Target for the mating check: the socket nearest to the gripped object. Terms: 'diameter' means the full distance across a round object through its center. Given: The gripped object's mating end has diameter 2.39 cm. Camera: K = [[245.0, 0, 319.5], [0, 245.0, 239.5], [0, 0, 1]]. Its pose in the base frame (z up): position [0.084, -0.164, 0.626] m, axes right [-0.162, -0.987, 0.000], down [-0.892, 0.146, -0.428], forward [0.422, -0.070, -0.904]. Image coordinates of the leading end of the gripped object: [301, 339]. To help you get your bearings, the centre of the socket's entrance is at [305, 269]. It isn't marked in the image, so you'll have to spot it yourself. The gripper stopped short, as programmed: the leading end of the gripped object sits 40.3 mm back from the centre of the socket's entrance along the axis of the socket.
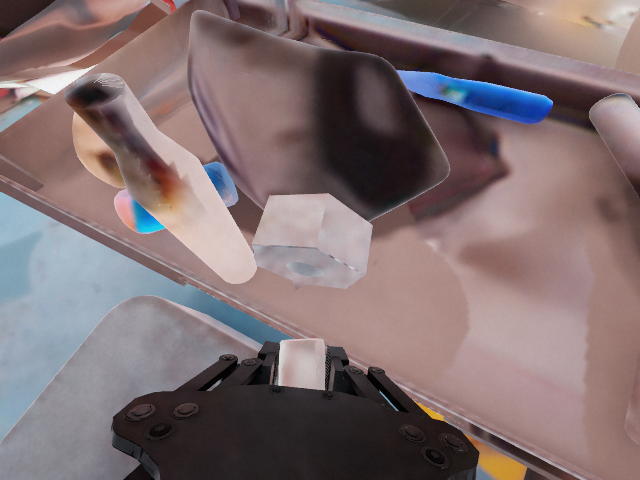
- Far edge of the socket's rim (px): [304, 275]
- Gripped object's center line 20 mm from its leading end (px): [302, 381]
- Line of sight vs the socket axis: 73°
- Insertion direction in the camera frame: [0.21, -0.88, 0.42]
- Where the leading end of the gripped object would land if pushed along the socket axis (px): [317, 269]
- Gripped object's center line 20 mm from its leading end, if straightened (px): [292, 381]

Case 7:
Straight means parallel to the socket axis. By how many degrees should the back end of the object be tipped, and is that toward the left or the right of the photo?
14°, toward the left.

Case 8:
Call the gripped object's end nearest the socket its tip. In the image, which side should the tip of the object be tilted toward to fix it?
Right

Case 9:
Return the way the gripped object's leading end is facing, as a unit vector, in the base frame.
[0.99, -0.13, 0.10]

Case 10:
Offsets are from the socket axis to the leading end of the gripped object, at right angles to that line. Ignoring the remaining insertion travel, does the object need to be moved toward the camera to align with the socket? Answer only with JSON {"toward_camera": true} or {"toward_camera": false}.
{"toward_camera": false}

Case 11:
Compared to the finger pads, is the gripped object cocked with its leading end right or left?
Left

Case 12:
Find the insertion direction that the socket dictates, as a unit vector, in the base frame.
[0.93, -0.36, 0.00]

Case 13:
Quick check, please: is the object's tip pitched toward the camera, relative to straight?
Yes

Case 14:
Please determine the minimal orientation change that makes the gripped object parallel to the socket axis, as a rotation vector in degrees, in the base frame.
[2, 6, -14]

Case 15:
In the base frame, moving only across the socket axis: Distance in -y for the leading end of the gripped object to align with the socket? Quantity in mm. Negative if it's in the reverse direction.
-8
